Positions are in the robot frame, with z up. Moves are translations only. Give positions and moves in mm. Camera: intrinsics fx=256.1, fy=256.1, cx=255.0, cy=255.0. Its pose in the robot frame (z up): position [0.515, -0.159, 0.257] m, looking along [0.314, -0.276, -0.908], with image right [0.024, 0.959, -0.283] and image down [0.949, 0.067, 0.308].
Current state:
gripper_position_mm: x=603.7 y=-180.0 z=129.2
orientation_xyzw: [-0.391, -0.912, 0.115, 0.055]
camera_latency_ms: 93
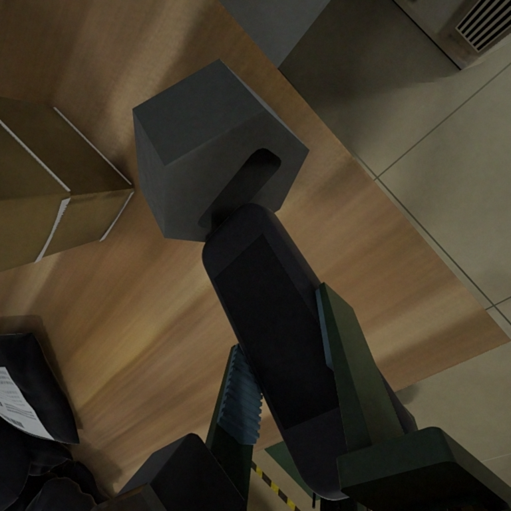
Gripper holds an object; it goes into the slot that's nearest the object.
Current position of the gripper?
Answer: x=603.7 y=-180.0 z=129.2

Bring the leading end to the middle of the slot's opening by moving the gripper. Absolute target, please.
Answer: x=581.1 y=-169.1 z=137.6
